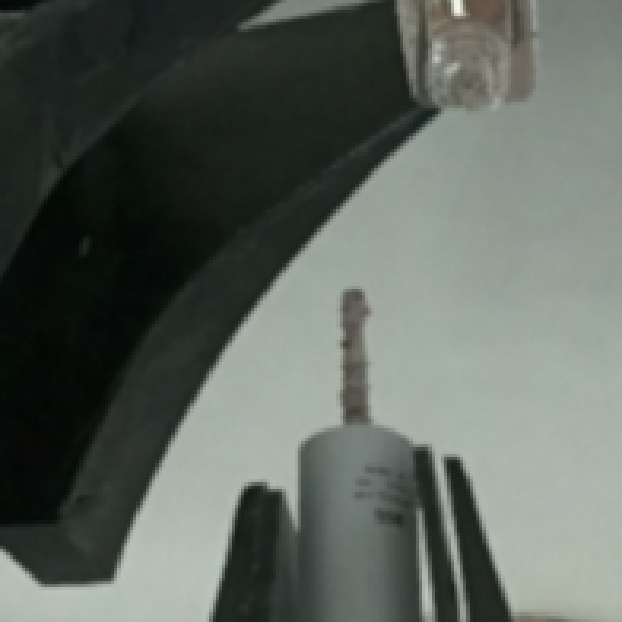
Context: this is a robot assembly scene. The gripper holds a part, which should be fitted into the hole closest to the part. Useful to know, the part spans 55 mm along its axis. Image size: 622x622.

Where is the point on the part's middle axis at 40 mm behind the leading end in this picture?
(359, 560)
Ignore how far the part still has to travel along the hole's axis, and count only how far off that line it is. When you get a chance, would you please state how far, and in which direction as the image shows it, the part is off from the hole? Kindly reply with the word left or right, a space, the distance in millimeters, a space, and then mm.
left 14 mm
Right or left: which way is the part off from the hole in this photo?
It's off to the left.
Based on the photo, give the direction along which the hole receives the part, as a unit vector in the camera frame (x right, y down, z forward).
[0.08, -0.77, 0.63]
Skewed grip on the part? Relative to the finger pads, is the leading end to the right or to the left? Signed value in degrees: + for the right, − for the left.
1.4
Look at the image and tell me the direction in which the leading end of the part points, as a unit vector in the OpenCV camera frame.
[-0.01, -0.79, 0.62]
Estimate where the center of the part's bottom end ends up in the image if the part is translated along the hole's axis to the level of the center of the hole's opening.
(364, 182)
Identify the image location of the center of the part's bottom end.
(353, 290)
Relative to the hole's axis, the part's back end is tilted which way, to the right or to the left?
Right
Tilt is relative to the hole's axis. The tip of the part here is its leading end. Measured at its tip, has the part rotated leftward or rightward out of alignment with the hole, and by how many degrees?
Leftward, 5.4°
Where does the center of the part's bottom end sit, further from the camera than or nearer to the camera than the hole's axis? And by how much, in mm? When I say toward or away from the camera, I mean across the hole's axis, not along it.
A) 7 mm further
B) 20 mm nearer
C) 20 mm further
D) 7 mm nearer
C
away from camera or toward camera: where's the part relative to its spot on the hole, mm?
away from camera, 20 mm
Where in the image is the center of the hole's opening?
(468, 90)
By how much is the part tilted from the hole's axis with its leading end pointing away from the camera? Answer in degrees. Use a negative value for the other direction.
-1.4
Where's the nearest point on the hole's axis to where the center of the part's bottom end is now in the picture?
(468, 200)
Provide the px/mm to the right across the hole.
7.2
